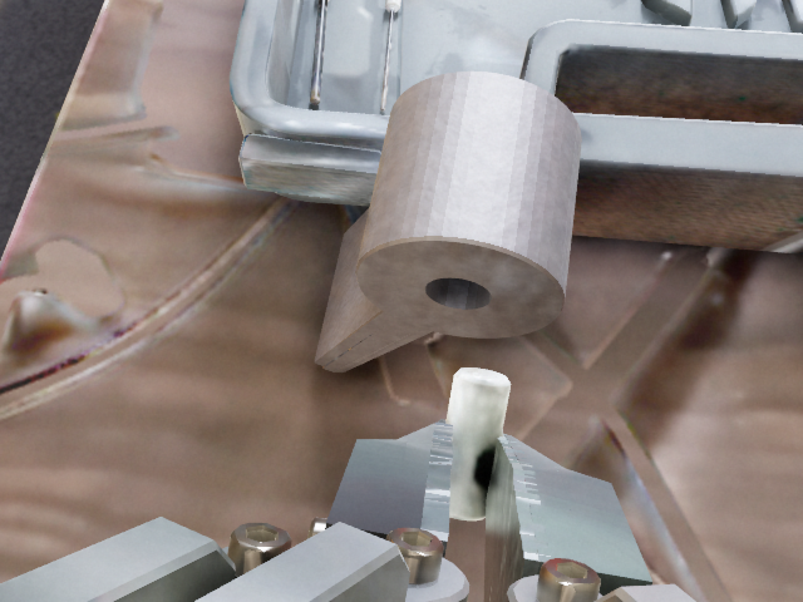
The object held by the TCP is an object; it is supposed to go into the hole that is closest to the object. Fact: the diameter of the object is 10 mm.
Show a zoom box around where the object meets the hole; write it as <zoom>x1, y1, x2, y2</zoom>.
<zoom>250, 162, 690, 602</zoom>
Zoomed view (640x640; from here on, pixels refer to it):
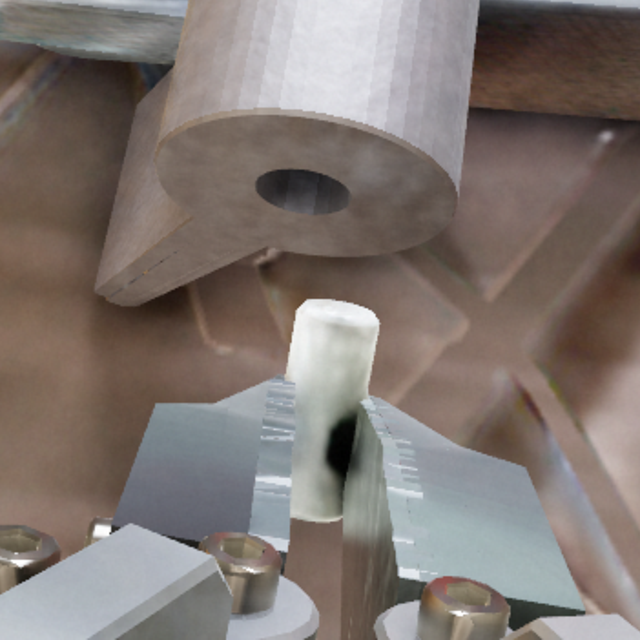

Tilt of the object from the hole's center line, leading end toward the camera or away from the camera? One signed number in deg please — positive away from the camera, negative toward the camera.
-34

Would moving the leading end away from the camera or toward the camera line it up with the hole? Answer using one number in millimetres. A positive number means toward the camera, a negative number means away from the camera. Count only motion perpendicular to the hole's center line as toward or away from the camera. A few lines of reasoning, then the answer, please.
Leading end at (339, 308), hole at (303, 192)
Gap along the axis ≈ 16.3 mm
Pushed straight in, it lands at (359, 175)
Its miss has a component of 25.4 px toward the camera
Scale that way ≈ 3.98 px/mm
Offset = 25.4 / 3.98 = 6.4 mm
So: -6.4

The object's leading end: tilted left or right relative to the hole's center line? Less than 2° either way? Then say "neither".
neither
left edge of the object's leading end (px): (298, 300)
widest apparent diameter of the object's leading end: 84 px
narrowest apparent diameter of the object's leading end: 17 px
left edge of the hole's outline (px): (254, 184)
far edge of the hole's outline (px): (300, 213)
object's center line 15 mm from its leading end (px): (315, 441)
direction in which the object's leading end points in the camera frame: [0.16, -0.98, -0.15]
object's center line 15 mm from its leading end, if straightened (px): (320, 443)
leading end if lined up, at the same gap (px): (281, 320)
